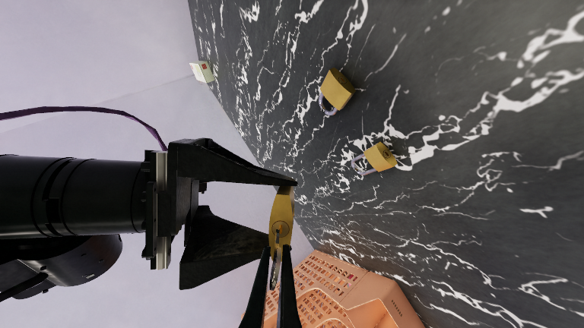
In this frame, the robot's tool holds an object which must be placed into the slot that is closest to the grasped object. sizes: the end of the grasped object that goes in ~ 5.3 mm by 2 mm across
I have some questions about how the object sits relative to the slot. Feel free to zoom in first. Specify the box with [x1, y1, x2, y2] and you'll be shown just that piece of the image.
[230, 190, 330, 290]
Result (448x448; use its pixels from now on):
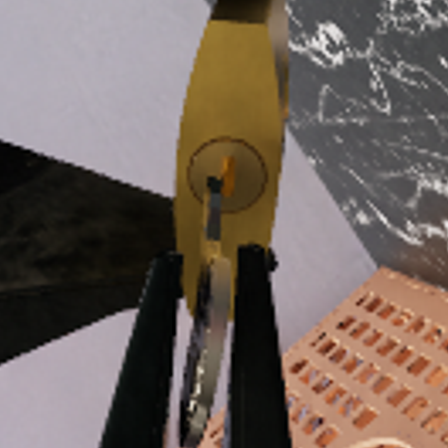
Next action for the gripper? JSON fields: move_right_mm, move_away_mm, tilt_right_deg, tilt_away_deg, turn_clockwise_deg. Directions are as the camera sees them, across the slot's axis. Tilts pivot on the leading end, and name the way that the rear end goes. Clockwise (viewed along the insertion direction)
{"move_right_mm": 1.7, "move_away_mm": 0.1, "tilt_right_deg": -6, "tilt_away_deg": -5, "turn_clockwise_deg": -7}
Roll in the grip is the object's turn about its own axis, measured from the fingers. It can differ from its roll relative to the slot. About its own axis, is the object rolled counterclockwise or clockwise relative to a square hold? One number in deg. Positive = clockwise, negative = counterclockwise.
+6
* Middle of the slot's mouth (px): (227, 176)
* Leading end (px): (213, 182)
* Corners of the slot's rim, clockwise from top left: (220, 155), (236, 156), (233, 196), (218, 195)
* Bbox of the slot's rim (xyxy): [218, 155, 236, 196]
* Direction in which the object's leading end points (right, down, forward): [-0.04, -0.24, 0.97]
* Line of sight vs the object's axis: 32°
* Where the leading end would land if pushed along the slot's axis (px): (215, 173)
